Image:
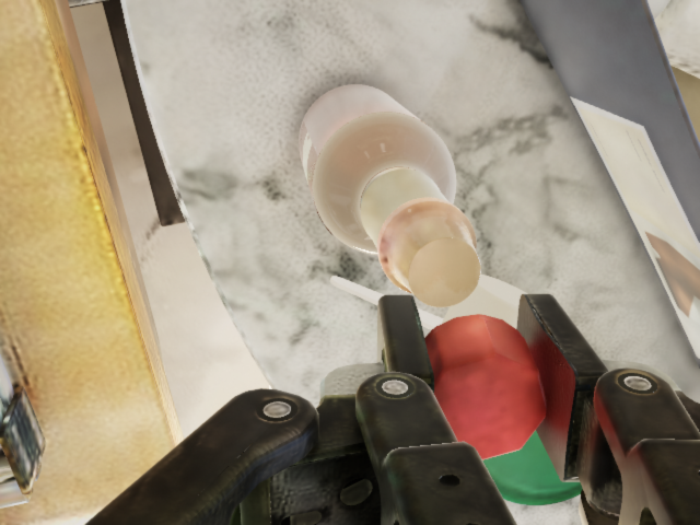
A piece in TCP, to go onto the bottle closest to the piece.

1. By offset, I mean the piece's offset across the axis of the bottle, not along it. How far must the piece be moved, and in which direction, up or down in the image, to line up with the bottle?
7 mm up

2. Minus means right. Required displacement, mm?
-3 mm

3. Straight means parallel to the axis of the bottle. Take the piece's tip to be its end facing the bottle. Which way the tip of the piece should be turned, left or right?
It should be turned to the left.

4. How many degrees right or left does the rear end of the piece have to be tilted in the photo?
5° right.

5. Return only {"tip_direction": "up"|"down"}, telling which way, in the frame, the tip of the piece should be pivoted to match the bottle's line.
{"tip_direction": "down"}
